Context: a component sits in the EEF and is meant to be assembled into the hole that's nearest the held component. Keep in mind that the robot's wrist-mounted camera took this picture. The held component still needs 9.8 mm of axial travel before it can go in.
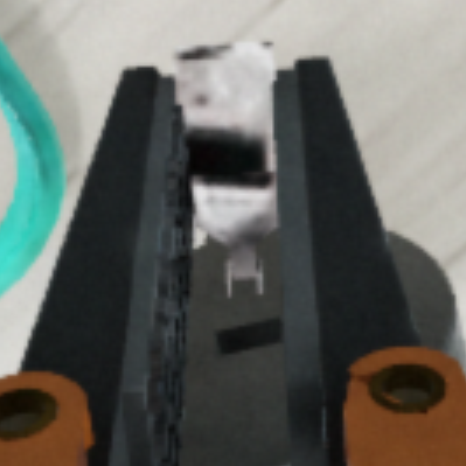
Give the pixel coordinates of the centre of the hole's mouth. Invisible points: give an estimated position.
(259, 334)
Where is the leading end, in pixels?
(244, 286)
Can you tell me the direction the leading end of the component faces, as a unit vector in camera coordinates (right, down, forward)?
[0.04, 0.87, 0.49]
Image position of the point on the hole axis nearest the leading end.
(241, 278)
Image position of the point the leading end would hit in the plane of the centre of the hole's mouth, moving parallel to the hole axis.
(263, 342)
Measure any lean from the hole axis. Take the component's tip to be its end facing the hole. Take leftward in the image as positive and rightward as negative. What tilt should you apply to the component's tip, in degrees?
-10°
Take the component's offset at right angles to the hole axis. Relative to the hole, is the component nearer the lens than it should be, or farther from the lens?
Nearer
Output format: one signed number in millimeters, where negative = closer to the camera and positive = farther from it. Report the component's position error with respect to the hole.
-2.0
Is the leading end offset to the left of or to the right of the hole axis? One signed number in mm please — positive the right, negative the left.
0.1
